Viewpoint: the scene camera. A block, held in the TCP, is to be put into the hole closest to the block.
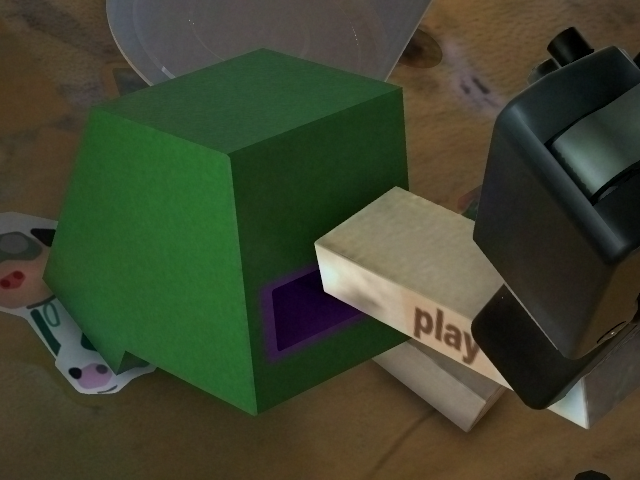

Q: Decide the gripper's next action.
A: Swing the block's rear end 4° up in the image and 4° closer to the camera, pivoting on its leading end. Twist it 12° clockwise, as seen from its rear end. Move the block 16 mm down in the image and 5 mm farther from the camera. Then push it straight in.
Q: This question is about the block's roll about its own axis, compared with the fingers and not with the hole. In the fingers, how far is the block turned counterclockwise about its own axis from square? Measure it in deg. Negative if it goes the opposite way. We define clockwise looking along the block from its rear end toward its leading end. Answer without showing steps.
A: 11
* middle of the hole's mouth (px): (320, 300)
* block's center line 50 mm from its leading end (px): (532, 322)
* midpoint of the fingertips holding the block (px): (557, 337)
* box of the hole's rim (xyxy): [271, 250, 366, 352]
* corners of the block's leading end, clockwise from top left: (312, 241), (395, 184), (404, 234), (323, 292)
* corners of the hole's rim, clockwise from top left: (271, 290), (361, 250), (366, 310), (277, 352)
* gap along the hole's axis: 9 mm
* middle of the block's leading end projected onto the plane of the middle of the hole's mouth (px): (332, 227)
